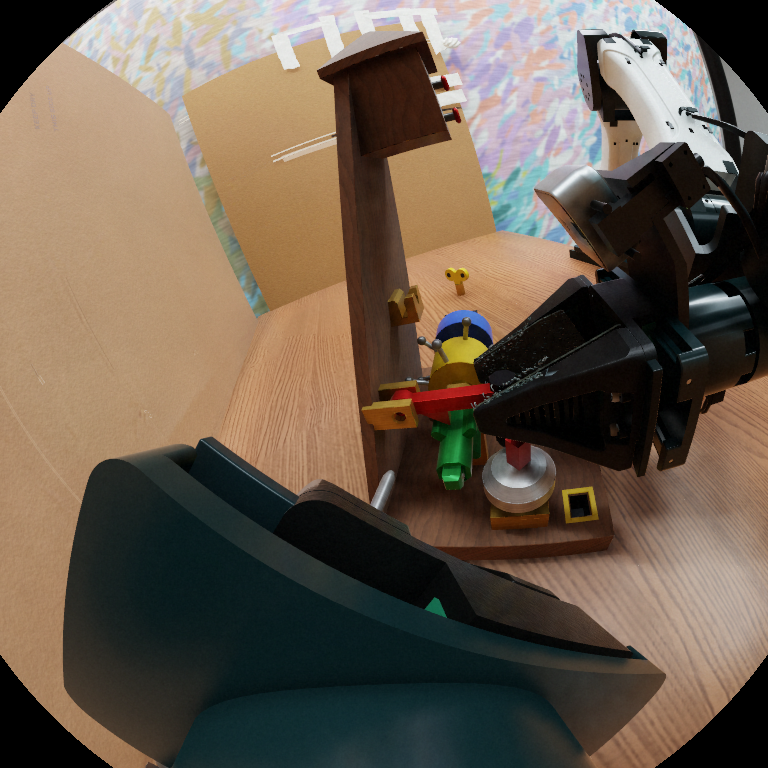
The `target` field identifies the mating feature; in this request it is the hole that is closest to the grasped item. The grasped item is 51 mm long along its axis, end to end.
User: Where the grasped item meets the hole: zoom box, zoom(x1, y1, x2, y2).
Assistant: zoom(300, 360, 470, 530)
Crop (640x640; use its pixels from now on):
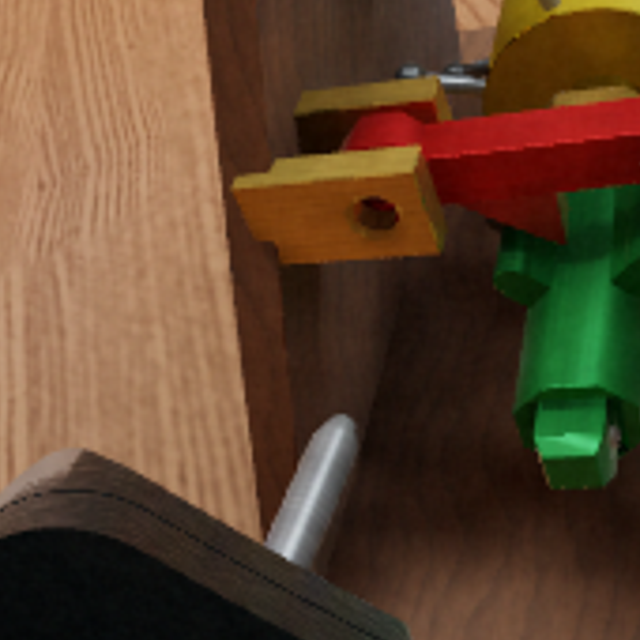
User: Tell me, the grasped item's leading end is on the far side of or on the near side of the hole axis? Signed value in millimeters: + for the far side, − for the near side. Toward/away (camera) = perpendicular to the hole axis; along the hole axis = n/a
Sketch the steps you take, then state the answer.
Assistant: Leading end at (344, 421), hole at (374, 218)
Gap along the axis ≈ 33.3 mm
Pushed straight in, it lands at (393, 240)
Its miss has a component of 16.3 px to the far side
Scale that way ≈ 4.94 px/mm
Offset = 16.3 / 4.94 = 3.3 mm
Final answer: 3.3
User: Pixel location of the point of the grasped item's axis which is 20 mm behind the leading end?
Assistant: (290, 548)
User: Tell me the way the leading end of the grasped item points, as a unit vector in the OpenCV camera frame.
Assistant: [0.33, -0.57, 0.75]
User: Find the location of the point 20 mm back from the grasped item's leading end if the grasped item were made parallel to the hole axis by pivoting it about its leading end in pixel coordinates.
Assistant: (307, 553)
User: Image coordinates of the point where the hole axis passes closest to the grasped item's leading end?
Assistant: (322, 398)
